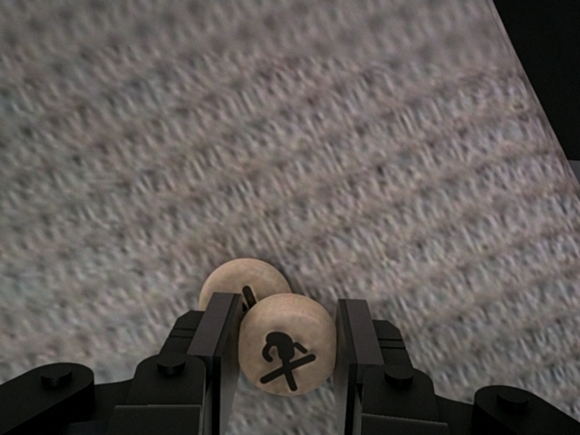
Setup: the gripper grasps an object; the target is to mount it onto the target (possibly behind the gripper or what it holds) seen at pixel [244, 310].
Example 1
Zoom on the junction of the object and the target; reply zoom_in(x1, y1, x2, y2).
zoom_in(150, 125, 460, 435)
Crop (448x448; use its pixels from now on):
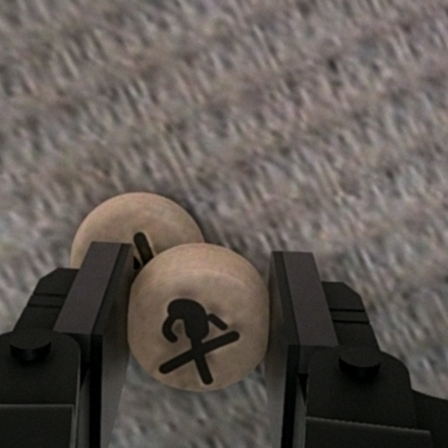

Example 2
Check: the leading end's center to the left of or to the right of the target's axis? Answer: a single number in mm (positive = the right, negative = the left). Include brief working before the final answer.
Leading end at (199, 299), target at (136, 268)
Gap along the axis ≈ 5.1 mm
Pushed straight on, it lands at (200, 291)
Its miss has a component of 67.3 px to the right
Scale that way ≈ 5.55 px/mm
Offset = 67.3 / 5.55 = 12.1 mm
Final answer: 12.1

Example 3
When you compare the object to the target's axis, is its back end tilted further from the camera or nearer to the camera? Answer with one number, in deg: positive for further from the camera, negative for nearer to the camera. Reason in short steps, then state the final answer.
Leading end at (199, 299)
10 mm back along its center line: (197, 332)
If it were straight, that would be at (198, 318)
The difference has a component of 14.9 px further from the camera
At about 5.87 px/mm, that's 14.9 / 5.87 = 2.5 mm
Its back end leans asin(2.5 / 10) = 14° that way, so its leading end points nearer to the camera
Final answer: 14
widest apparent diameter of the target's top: 131 px
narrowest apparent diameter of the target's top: 127 px
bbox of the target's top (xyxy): [71, 203, 201, 331]
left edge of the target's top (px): (71, 255)
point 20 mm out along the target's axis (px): (125, 302)
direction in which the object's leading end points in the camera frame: [0.03, -0.37, 0.93]
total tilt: 15°
